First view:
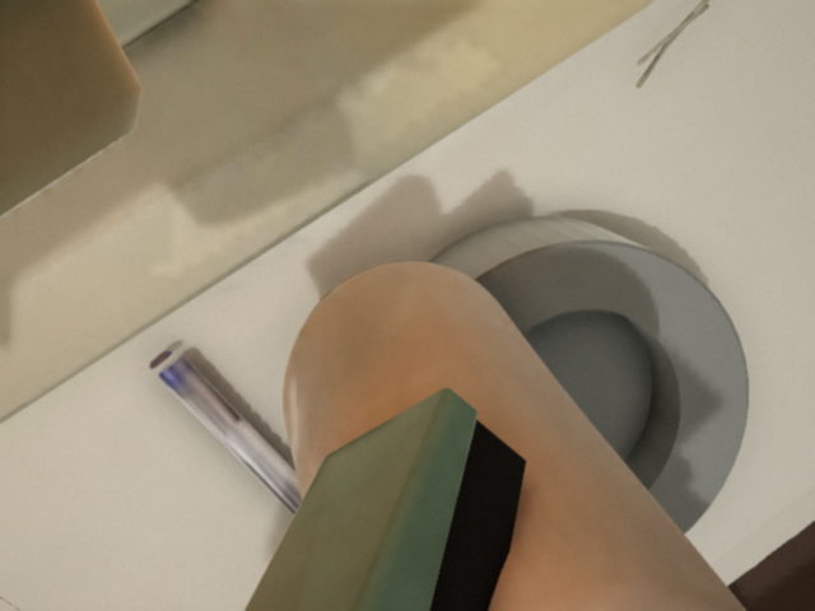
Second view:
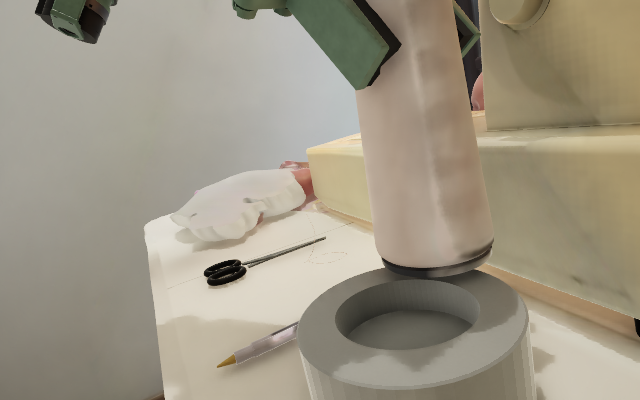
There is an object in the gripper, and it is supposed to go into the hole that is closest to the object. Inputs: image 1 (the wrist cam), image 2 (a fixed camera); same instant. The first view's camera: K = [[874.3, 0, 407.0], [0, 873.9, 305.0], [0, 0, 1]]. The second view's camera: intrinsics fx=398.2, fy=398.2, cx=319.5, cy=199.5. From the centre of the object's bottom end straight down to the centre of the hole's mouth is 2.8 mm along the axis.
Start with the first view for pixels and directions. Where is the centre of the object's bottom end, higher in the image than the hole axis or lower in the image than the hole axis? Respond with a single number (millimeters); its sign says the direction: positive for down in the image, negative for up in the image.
-16

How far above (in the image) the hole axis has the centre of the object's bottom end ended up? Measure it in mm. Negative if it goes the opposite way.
+16

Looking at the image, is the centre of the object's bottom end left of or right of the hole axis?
Left

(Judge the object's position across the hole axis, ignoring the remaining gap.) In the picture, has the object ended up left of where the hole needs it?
Yes
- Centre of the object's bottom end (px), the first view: (398, 376)
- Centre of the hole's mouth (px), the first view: (576, 425)
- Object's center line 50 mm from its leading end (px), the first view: (447, 475)
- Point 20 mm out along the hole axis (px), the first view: (609, 461)
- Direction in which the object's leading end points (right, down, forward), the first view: [-0.18, -0.26, 0.95]
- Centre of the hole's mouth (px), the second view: (404, 309)
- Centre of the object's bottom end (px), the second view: (435, 255)
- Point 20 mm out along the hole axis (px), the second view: (396, 264)
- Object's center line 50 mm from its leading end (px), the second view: (420, 158)
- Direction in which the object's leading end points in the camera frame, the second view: [0.20, 0.95, 0.22]
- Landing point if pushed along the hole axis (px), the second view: (435, 261)
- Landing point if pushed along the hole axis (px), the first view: (396, 371)
